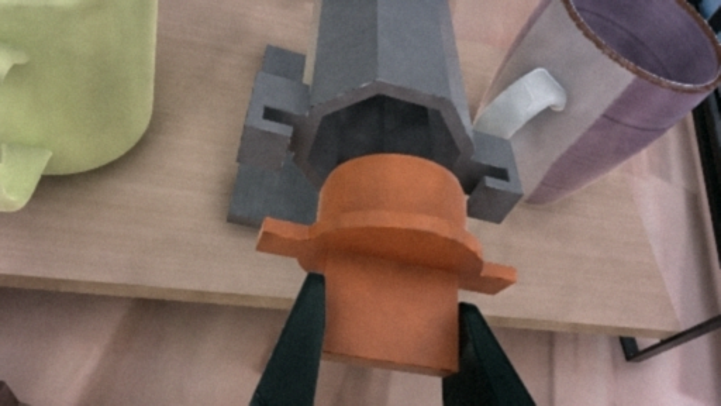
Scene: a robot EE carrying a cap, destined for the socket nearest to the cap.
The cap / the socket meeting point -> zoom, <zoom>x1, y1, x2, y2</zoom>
<zoom>240, 0, 630, 390</zoom>
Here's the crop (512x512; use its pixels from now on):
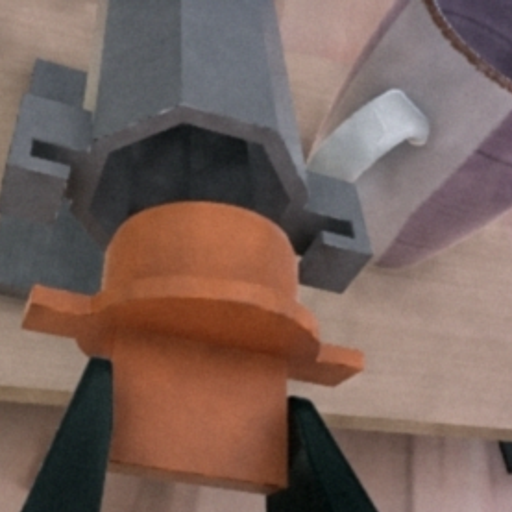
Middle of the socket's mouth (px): (188,205)
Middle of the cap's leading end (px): (201,249)
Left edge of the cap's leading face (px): (112,245)
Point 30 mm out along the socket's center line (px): (190,314)
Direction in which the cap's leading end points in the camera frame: [0.08, -0.88, 0.47]
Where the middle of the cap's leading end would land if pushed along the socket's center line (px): (200,206)
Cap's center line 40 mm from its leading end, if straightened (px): (208,422)
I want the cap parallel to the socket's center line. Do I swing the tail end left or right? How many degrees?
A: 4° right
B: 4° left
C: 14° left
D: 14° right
A
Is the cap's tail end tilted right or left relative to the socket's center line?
Left
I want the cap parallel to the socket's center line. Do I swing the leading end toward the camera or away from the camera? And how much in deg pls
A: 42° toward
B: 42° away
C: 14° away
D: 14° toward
C
